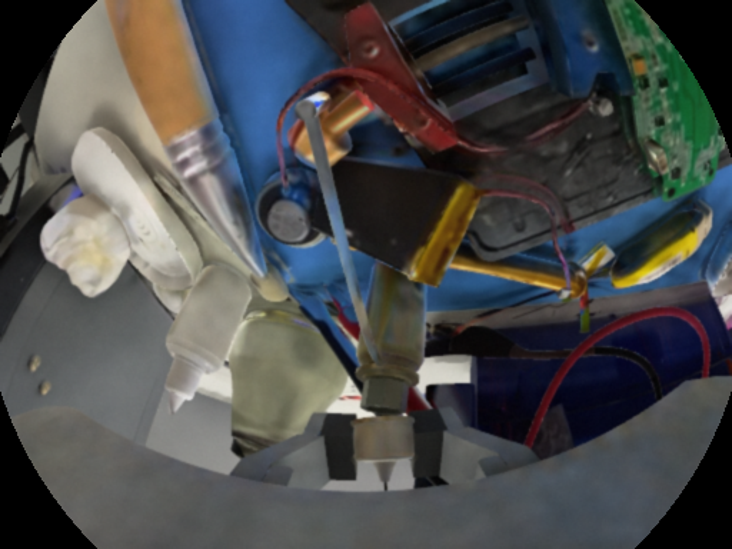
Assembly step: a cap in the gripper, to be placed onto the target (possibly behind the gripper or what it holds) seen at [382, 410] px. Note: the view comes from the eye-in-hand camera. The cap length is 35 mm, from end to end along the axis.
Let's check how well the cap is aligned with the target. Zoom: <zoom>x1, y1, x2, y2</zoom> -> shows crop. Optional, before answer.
<zoom>320, 370, 470, 520</zoom>
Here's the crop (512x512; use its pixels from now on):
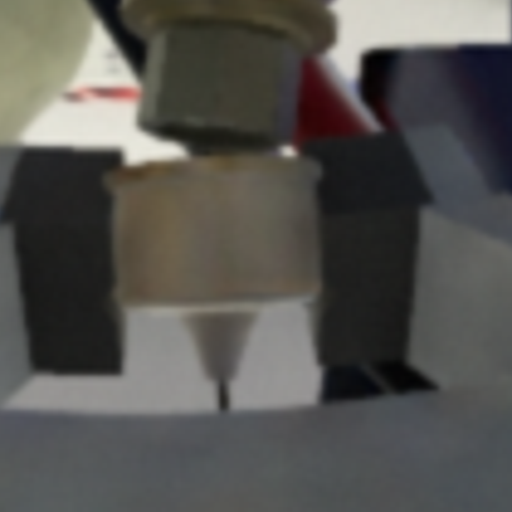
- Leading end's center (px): (212, 175)
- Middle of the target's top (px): (213, 137)
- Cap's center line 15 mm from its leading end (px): (219, 334)
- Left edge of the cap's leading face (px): (103, 178)
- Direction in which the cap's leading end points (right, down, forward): [-0.02, -0.74, 0.67]
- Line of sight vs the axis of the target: 79°
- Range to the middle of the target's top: 8.2 cm
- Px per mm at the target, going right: 11.5
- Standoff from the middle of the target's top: 2.8 mm
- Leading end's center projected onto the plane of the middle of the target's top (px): (216, 146)

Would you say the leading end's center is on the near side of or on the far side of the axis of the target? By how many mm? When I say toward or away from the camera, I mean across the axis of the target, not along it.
Can't tell exactly from this view: probably between 1.0 mm to the far side and 11.0 mm to the far side. A closer look or another angle would help.

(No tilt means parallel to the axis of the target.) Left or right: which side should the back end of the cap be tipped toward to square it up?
Left

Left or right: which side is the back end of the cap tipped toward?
Right

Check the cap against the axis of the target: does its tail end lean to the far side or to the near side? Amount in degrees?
1° to the near side

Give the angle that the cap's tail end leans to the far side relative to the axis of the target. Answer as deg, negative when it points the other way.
-1
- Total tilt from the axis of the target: 10°
